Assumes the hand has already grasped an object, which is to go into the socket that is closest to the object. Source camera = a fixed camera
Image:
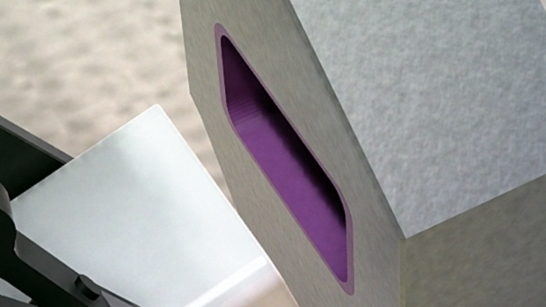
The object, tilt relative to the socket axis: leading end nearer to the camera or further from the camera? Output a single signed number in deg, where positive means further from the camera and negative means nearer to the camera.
-11
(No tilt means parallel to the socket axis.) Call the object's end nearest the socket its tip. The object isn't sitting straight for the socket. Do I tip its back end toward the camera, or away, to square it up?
Toward
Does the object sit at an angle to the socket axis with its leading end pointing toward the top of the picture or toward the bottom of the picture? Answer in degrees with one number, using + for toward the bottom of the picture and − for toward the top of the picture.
-10
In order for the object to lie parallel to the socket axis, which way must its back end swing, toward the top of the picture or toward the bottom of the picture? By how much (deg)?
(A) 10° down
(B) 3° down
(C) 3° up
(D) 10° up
D
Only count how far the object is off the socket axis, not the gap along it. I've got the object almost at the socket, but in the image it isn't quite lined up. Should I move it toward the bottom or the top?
top
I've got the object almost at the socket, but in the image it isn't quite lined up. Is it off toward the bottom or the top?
bottom
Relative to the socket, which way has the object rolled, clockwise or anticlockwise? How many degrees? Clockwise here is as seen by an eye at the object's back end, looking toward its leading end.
0°
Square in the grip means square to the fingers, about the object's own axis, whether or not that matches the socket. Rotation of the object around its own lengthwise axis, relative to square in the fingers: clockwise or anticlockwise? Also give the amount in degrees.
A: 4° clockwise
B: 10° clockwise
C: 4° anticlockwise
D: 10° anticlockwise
B
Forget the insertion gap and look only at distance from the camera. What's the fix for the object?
Move it away from the camera.
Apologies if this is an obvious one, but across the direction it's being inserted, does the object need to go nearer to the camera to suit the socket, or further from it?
further
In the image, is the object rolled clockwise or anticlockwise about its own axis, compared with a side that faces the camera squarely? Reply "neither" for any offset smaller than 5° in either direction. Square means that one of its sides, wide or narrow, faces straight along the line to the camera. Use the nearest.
anticlockwise
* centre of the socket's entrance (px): (282, 157)
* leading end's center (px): (232, 212)
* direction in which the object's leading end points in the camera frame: [0.83, -0.56, 0.08]
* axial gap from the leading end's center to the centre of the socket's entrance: 14.3 mm
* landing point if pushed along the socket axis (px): (297, 183)
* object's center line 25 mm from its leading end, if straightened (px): (116, 264)
